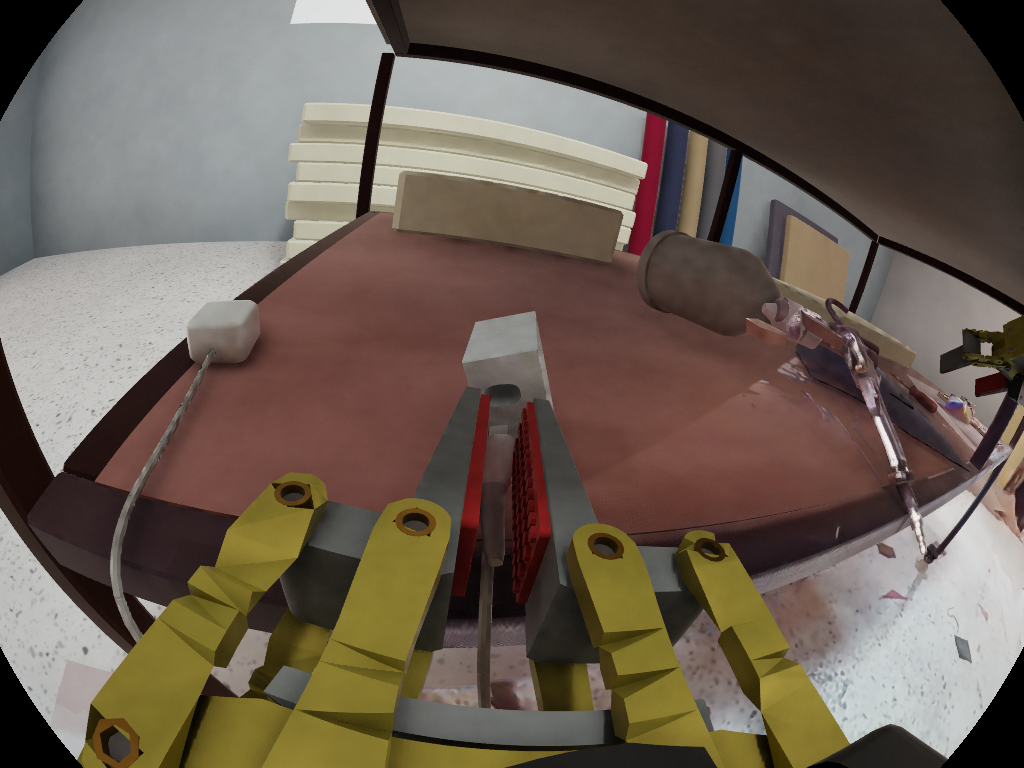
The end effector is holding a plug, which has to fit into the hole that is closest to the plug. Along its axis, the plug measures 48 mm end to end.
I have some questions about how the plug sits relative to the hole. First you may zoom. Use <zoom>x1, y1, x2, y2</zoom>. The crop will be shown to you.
<zoom>420, 330, 600, 510</zoom>
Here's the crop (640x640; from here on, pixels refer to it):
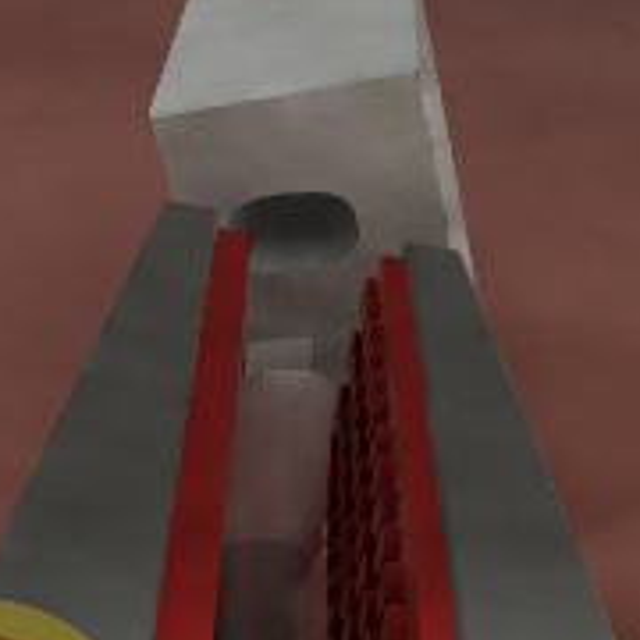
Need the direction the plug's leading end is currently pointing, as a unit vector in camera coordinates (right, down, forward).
[0.02, -0.56, 0.83]
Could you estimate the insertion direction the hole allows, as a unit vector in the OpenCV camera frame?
[0.03, -0.48, 0.88]
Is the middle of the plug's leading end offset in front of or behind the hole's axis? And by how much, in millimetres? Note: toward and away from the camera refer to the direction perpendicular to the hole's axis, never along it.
5.6 mm behind
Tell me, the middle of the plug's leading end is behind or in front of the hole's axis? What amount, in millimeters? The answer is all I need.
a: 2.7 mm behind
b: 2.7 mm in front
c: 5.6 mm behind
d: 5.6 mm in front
c
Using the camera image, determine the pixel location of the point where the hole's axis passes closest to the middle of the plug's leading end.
[285, 293]
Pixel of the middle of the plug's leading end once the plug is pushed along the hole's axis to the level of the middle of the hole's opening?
[288, 281]
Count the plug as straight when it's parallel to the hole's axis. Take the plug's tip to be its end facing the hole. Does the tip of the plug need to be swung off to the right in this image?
Yes.
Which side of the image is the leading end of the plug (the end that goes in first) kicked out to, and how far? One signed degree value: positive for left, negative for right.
2°
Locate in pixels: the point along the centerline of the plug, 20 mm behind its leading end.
[272, 499]
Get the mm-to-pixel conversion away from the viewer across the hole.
8.8
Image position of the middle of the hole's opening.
[292, 232]
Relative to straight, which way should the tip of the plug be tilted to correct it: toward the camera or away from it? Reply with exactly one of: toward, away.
away
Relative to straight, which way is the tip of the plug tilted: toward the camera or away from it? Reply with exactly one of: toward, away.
toward
